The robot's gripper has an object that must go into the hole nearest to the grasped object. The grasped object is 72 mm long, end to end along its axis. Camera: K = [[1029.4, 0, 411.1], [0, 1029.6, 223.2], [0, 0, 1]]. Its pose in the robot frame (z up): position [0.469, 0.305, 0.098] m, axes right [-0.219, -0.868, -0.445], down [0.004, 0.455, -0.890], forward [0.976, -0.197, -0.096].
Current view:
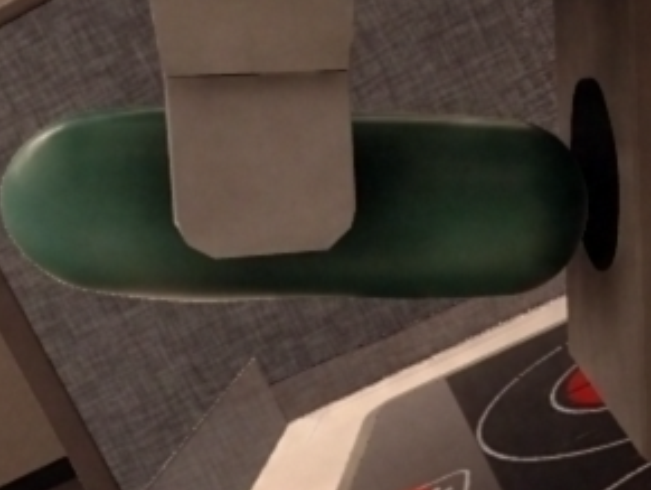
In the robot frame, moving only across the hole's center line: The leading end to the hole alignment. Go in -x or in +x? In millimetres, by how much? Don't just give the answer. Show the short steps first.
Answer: Move down in the image ≈ -4.4 mm, along [0.00, 0.38, -0.93]
Move away from the camera ≈ -2.1 mm, along [0.99, -0.15, -0.06]
x: -4.4 × 0.0 + -2.1 × 0.99 = -2.1 mm
Answer: -x, 2.1 mm

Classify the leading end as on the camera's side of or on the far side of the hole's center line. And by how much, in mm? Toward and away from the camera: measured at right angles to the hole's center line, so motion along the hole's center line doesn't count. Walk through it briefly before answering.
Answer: Leading end at [583, 206], hole at [592, 171]
Gap along the axis ≈ 1.1 mm
Pushed straight in, it lands at [591, 205]
Its miss has a component of 3.8 px away from the camera
Scale that way ≈ 1.8 px/mm
Offset = 3.8 / 1.8 = 2.1 mm
Answer: far side, 2.1 mm

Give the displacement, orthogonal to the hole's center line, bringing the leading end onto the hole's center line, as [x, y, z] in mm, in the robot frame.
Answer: [-2.1, -1.3, 4.2]

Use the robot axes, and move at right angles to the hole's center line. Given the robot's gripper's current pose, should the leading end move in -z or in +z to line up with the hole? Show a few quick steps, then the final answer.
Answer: Move down in the image ≈ -4.4 mm, along [0.00, 0.38, -0.93]
Move away from the camera ≈ -2.1 mm, along [0.99, -0.15, -0.06]
z: -4.4 × -0.93 + -2.1 × -0.06 = 4.2 mm
Answer: +z

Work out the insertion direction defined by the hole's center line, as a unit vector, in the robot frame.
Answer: [-0.16, -0.91, -0.37]

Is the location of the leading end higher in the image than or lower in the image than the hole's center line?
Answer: lower

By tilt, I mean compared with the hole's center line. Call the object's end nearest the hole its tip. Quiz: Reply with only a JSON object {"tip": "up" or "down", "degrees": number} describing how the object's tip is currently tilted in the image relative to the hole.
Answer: {"tip": "down", "degrees": 5}

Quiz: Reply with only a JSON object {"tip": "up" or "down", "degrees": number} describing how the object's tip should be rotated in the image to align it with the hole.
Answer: {"tip": "up", "degrees": 5}

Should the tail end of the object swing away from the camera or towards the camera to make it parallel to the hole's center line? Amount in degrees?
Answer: away, 6°

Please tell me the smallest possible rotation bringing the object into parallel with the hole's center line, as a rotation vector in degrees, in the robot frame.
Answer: [-5, 3, -5]

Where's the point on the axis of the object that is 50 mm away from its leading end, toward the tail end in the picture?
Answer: [191, 202]

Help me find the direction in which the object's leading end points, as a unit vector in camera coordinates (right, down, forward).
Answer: [0.99, 0.01, 0.16]

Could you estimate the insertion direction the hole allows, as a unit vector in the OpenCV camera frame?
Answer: [0.99, -0.08, 0.06]
